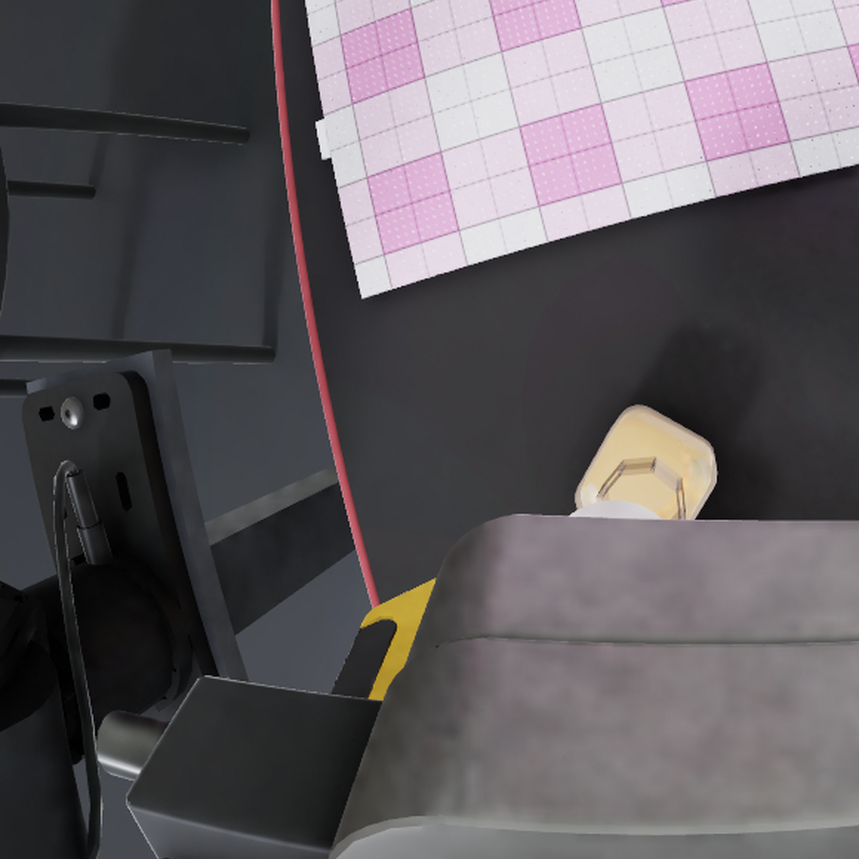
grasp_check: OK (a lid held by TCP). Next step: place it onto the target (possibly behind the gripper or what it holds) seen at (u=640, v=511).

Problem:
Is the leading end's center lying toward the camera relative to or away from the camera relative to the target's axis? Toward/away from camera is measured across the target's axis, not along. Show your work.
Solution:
Leading end at (613, 567), target at (640, 511)
Gap along the axis ≈ 36.4 mm
Pushed straight on, it lands at (628, 520)
Its miss has a component of 12.1 px away from the camera
Scale that way ≈ 3.83 px/mm
Offset = 12.1 / 3.83 = 3.2 mm
So: away
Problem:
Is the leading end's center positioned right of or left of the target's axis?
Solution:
left
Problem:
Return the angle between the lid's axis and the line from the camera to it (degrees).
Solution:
17
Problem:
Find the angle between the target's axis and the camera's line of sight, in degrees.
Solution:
15
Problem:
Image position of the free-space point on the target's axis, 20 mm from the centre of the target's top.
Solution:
(634, 533)
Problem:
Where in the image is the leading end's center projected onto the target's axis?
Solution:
(627, 556)
